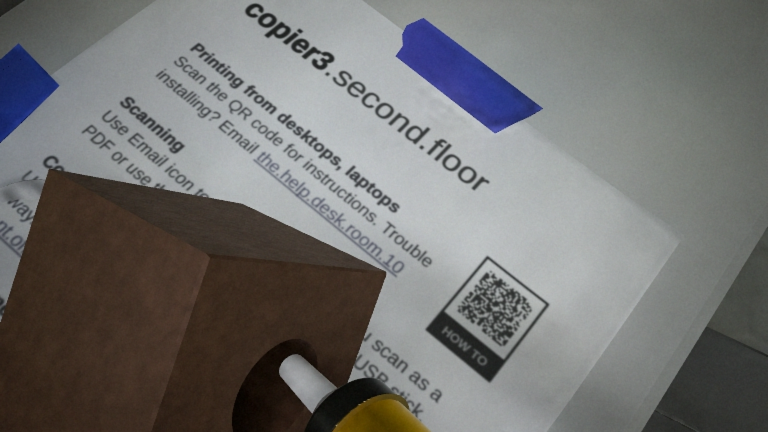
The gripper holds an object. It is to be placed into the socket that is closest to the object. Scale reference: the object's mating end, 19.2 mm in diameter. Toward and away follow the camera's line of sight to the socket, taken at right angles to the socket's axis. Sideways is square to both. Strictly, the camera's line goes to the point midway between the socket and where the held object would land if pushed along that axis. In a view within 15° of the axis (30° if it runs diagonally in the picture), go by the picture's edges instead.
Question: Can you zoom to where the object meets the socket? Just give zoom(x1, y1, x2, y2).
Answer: zoom(110, 152, 390, 432)
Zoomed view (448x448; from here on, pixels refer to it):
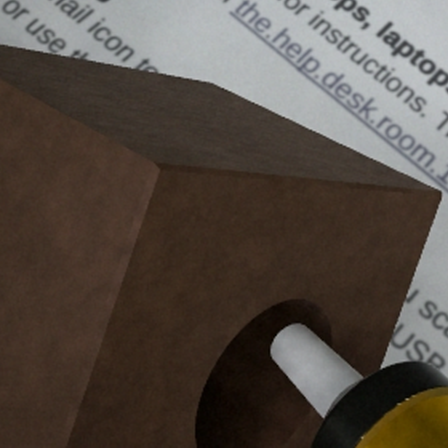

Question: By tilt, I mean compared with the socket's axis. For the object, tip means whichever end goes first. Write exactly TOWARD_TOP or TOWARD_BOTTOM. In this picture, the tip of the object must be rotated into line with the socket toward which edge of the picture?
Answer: TOWARD_BOTTOM

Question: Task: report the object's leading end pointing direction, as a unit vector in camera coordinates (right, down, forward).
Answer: [-0.62, -0.44, 0.65]

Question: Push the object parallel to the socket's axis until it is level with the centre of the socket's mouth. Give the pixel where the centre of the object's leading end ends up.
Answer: [281, 337]

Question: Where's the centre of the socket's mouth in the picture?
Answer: [267, 385]

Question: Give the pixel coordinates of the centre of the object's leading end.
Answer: [288, 341]

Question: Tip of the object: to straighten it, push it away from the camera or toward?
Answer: Toward

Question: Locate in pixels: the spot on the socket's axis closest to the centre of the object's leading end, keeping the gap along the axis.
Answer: [273, 389]

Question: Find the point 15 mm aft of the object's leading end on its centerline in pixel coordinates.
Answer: [361, 416]
